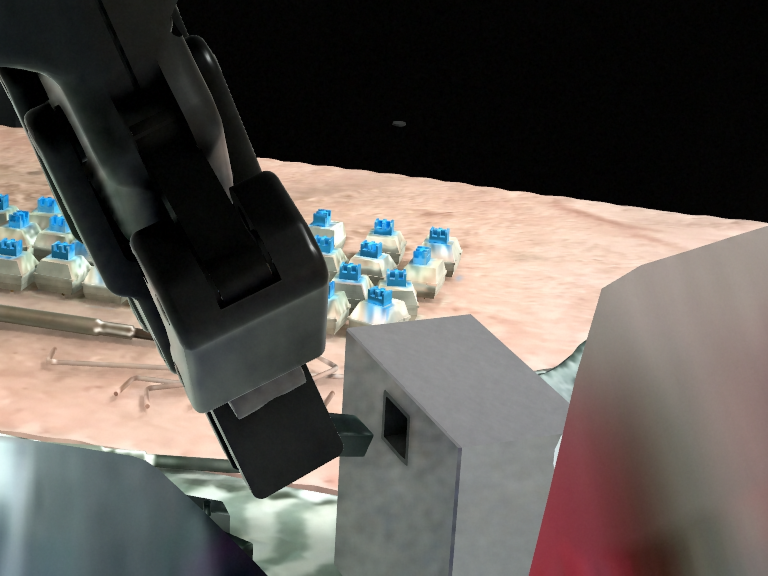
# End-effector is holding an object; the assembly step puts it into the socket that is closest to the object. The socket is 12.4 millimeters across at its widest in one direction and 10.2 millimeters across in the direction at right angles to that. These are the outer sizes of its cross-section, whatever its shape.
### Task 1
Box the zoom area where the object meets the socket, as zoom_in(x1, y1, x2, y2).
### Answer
zoom_in(300, 340, 450, 490)
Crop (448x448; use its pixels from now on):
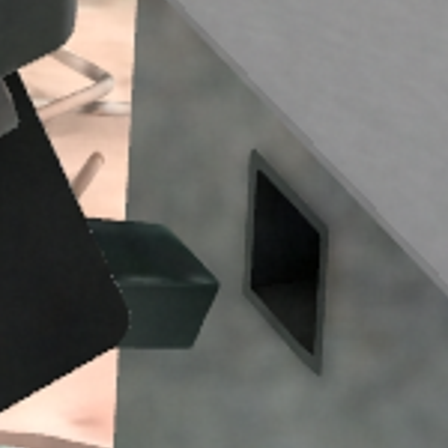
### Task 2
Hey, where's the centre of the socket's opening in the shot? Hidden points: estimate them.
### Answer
[285, 262]
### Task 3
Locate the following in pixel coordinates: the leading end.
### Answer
[198, 297]
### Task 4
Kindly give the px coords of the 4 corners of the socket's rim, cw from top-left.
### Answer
[256, 165], [322, 235], [314, 360], [249, 287]
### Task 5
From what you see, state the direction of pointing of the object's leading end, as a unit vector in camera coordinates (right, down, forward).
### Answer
[0.87, 0.12, 0.47]
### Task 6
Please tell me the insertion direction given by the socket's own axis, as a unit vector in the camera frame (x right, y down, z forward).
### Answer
[0.92, -0.10, 0.37]
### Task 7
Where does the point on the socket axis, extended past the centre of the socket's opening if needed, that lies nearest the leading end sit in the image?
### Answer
[180, 276]
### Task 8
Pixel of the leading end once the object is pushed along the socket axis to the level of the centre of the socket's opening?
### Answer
[304, 283]
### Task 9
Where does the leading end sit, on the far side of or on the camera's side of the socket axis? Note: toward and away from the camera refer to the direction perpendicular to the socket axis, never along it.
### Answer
Camera's side
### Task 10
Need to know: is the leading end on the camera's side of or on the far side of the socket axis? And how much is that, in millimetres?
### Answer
3.2 mm to the camera's side
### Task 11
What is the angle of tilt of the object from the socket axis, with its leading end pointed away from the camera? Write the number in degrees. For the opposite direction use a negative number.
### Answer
8
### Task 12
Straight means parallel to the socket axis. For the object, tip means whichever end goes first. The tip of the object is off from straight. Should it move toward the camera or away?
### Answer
toward
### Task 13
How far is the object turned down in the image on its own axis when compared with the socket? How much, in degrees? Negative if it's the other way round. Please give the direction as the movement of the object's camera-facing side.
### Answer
15
